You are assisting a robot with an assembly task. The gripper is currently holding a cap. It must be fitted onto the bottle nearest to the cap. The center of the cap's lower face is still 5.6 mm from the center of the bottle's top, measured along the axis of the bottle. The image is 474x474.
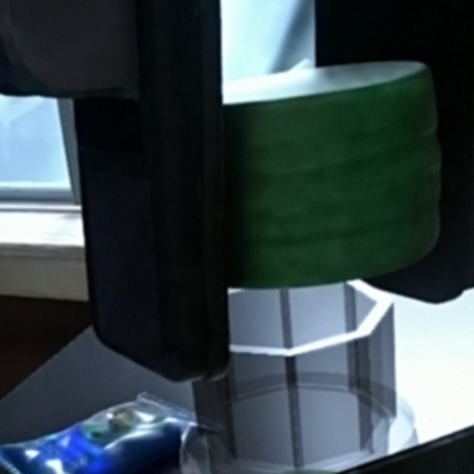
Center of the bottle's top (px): (286, 311)
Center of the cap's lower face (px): (303, 257)
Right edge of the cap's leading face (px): (438, 243)
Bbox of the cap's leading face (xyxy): [177, 226, 438, 294]
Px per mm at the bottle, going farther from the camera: 3.8
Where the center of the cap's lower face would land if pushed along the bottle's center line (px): (307, 308)
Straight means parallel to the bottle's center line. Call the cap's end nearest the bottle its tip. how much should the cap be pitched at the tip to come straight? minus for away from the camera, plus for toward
-7°
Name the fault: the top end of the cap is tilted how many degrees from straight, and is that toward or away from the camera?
7 degrees away from the camera
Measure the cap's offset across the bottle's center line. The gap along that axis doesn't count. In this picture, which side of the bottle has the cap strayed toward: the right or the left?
It has strayed toward the right.
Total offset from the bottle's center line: 2.1 mm
